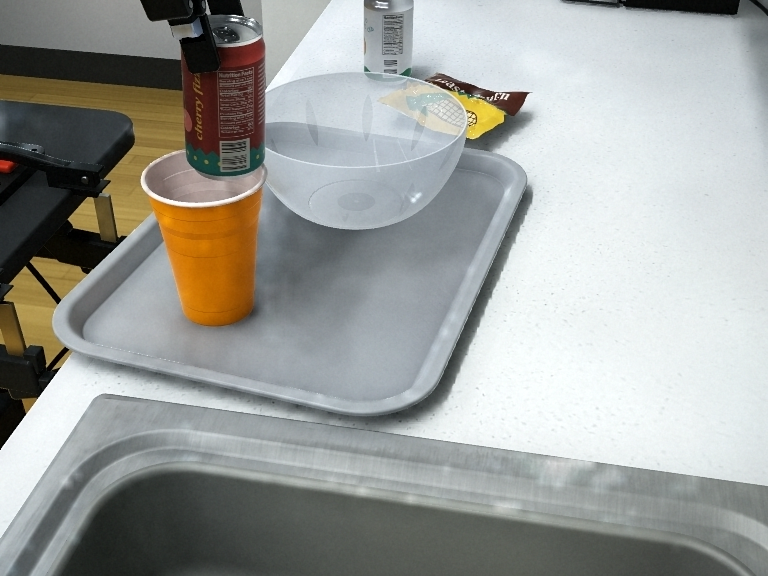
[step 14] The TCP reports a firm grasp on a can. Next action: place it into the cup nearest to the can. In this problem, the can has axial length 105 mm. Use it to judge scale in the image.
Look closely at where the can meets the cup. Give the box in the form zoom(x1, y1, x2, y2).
zoom(60, 40, 330, 310)
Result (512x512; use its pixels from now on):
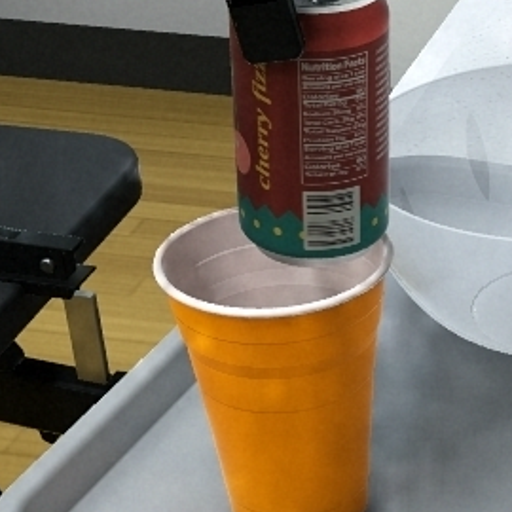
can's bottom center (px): [314, 239]
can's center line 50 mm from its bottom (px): [312, 120]
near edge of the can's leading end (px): [318, 269]
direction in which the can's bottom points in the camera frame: [-0.07, 0.82, 0.58]
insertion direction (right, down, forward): [-0.01, 0.83, 0.56]
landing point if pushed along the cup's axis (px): [315, 249]

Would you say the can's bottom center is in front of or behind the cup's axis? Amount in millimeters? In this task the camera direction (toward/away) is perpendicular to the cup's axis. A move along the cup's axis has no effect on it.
behind, 1 mm

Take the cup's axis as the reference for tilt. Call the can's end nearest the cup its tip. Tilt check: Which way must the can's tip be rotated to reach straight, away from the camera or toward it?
The tip must be rotated 1.6° toward the camera.

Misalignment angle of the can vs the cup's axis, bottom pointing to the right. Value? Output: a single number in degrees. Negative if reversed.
-3.2
